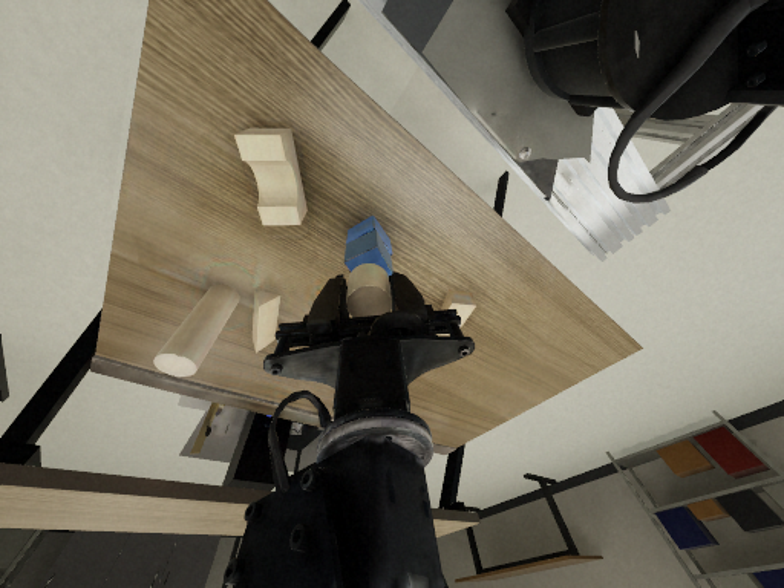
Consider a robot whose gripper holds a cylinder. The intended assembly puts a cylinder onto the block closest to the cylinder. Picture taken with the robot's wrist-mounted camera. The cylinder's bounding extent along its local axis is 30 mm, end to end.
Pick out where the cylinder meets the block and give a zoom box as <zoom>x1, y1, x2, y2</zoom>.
<zoom>270, 210, 430, 370</zoom>
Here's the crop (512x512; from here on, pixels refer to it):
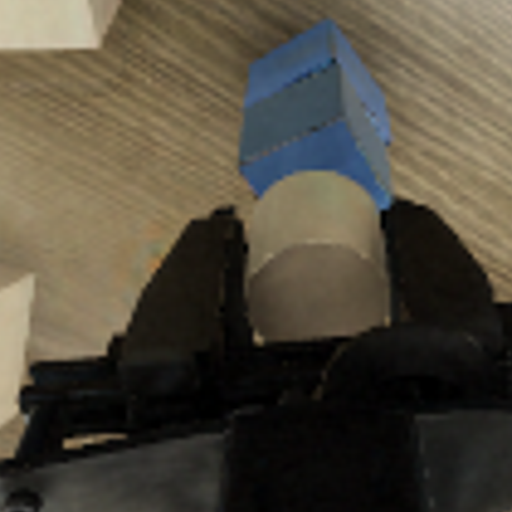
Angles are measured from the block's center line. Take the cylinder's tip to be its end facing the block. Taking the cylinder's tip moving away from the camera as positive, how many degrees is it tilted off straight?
5°
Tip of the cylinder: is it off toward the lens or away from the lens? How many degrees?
Away from the lens, 5°
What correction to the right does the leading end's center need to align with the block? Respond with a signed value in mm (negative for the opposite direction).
0.3
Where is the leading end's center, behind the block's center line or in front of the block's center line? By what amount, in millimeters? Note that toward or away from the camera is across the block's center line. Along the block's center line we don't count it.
0.5 mm behind
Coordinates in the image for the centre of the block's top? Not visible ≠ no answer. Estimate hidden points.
(316, 188)
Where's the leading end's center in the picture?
(316, 227)
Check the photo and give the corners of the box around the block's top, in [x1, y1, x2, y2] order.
[230, 114, 398, 255]
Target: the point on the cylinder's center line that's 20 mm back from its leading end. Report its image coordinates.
(317, 276)
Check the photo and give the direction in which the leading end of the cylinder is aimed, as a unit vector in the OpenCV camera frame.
[-0.09, -0.55, 0.83]
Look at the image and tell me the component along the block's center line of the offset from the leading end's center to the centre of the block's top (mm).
15.7
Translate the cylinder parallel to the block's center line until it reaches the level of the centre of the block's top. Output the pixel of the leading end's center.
(315, 190)
